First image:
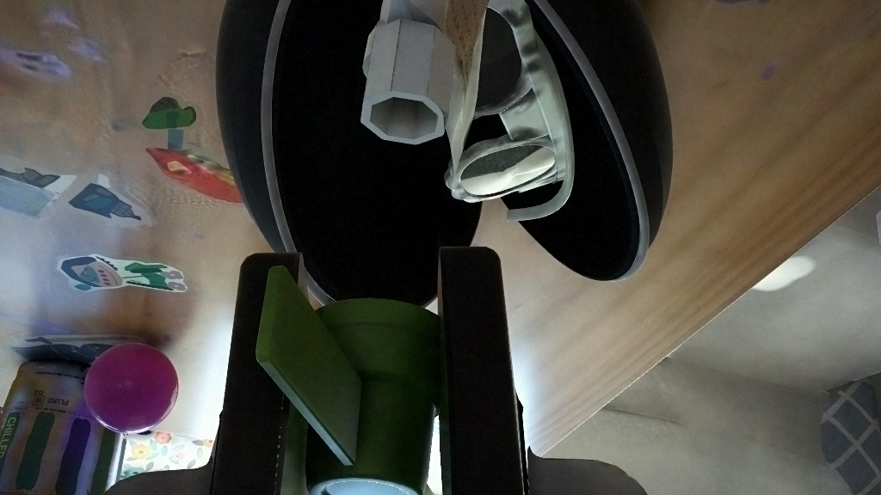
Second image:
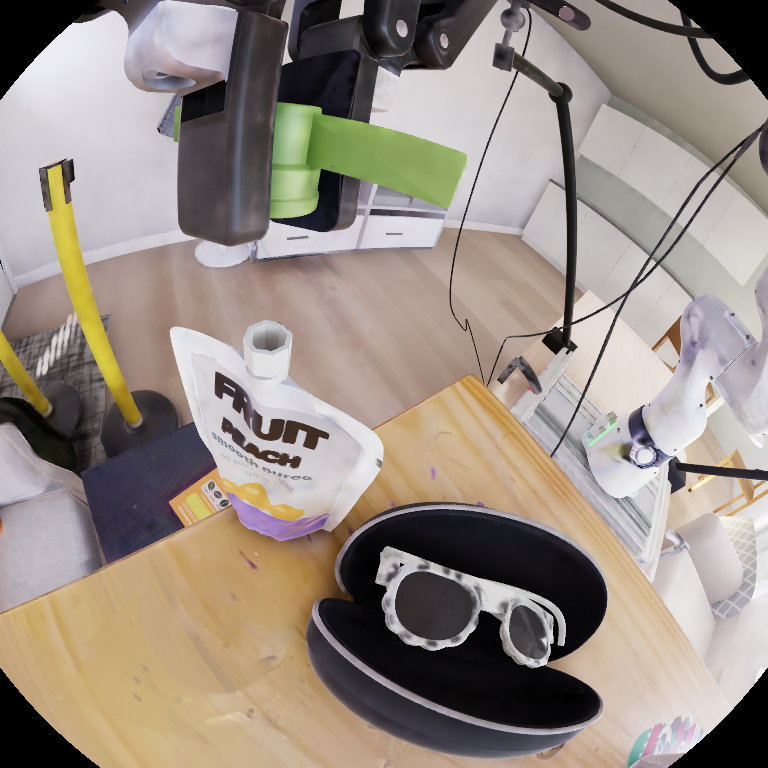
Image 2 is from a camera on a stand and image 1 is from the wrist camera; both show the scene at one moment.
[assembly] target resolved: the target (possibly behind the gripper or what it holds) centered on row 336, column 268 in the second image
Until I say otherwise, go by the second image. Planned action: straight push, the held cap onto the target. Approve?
Not yet. Swing the held cap's back end 4.1° to the near side, pivoting on its leading end. Shift the held cap 1.7 mm right and 3.0 mm to the near side. Then slide it straight on.
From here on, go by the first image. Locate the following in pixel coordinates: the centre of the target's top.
(404, 118)
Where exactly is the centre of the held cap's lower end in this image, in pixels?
(379, 331)
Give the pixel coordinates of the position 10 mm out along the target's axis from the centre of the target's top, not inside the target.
(396, 180)
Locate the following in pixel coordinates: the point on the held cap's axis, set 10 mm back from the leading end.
(371, 410)
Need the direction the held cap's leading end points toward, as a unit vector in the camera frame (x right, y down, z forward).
[0.05, -0.85, 0.53]
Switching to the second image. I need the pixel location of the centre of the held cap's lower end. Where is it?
(270, 203)
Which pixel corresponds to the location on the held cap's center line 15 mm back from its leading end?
(280, 128)
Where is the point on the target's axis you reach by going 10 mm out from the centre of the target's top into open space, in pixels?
(269, 305)
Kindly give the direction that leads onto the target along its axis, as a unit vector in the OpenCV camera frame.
[-0.28, 0.61, 0.75]
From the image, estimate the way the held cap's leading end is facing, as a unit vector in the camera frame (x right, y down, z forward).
[-0.25, 0.66, 0.71]
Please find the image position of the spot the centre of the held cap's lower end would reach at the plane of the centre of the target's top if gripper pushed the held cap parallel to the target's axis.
(261, 328)
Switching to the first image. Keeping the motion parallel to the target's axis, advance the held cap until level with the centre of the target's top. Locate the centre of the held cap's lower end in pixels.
(407, 104)
